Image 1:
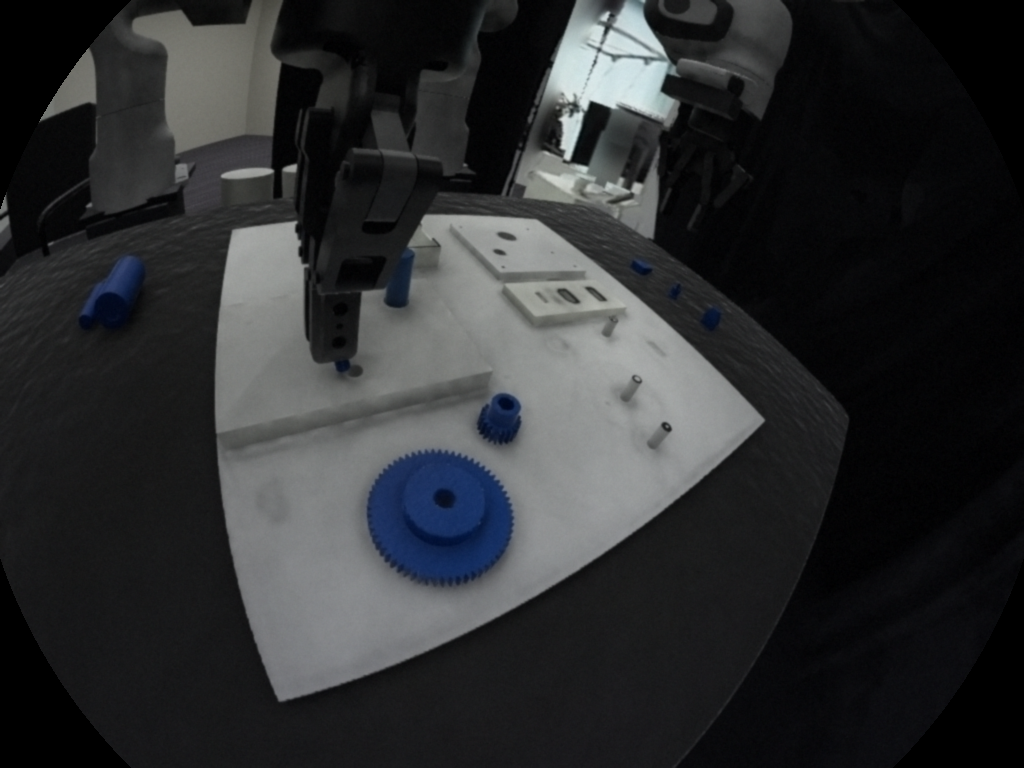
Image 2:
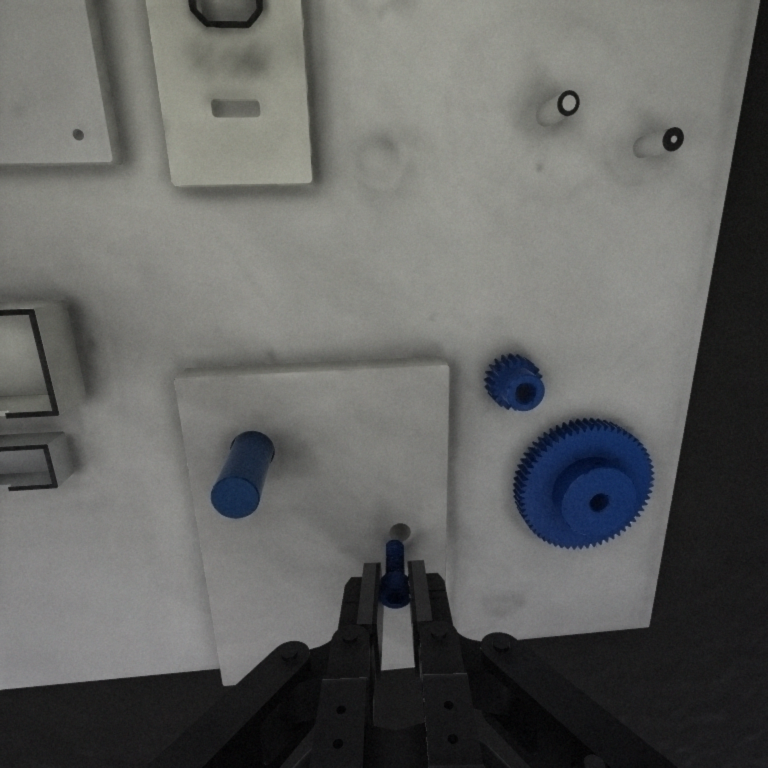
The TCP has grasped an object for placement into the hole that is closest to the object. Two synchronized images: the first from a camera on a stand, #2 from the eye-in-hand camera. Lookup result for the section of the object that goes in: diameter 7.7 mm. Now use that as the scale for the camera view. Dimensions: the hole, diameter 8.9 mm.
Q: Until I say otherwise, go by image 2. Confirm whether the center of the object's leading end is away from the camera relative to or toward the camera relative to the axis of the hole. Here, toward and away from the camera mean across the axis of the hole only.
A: away

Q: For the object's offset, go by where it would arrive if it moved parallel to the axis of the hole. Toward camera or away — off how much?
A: 4.9 mm away from the camera.

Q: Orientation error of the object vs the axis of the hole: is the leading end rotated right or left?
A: right

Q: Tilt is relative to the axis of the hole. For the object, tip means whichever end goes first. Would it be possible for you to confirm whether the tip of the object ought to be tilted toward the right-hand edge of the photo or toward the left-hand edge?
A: It ought to be tilted toward the left-hand edge.

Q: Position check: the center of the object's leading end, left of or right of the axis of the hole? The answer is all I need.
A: left

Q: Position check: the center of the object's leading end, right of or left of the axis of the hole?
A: left

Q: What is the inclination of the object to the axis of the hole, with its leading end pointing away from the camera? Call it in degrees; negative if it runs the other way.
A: -9

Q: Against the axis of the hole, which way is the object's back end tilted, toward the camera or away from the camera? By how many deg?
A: away, 9 degrees
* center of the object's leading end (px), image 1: (343, 367)
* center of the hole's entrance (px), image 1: (354, 370)
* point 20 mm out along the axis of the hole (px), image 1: (354, 340)
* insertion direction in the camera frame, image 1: [-0.27, 0.70, 0.66]
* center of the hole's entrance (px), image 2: (399, 532)
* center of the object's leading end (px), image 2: (394, 545)
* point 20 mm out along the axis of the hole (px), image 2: (406, 563)
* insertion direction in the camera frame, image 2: [-0.09, -0.30, 0.95]
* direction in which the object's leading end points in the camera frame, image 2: [0.02, -0.47, 0.88]
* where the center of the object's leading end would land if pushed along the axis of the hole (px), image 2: (394, 544)
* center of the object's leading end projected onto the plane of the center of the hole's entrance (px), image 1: (343, 369)
